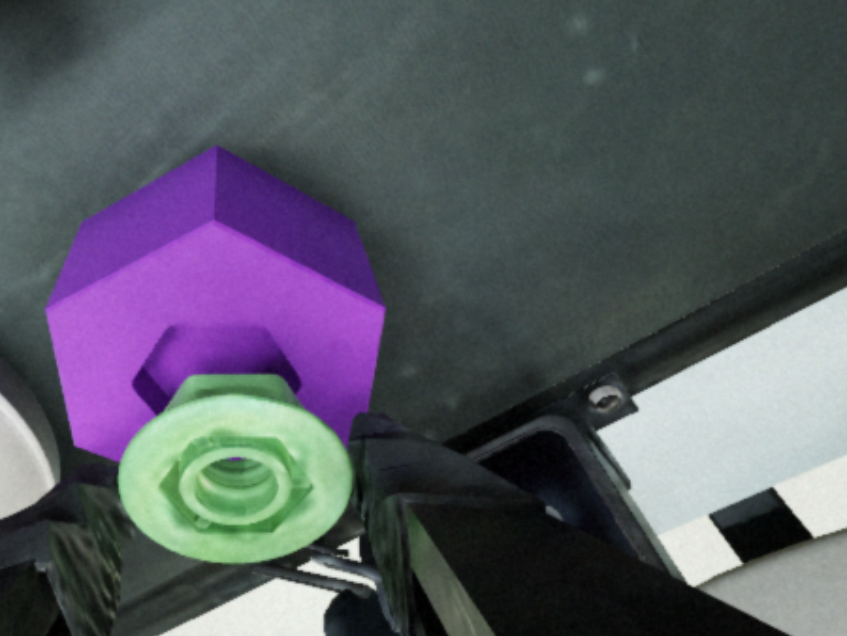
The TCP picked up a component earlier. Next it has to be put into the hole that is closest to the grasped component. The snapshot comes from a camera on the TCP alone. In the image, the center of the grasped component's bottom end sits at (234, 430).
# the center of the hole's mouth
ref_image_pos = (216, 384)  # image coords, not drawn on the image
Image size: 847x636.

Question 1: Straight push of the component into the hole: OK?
No. Tilt the component's rear end 3° farther from the camera, pivoting on its leading end. Move the component 3.0 mm left and 0.8 mm closer to the camera. Then push it straight in.
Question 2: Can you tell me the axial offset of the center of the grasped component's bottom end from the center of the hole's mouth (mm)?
10.3 mm
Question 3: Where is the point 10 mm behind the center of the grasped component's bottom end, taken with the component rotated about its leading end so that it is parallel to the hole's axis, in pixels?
(235, 479)
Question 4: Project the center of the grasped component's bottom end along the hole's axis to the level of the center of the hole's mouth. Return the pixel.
(233, 388)
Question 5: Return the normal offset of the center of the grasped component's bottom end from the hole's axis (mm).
3.1 mm
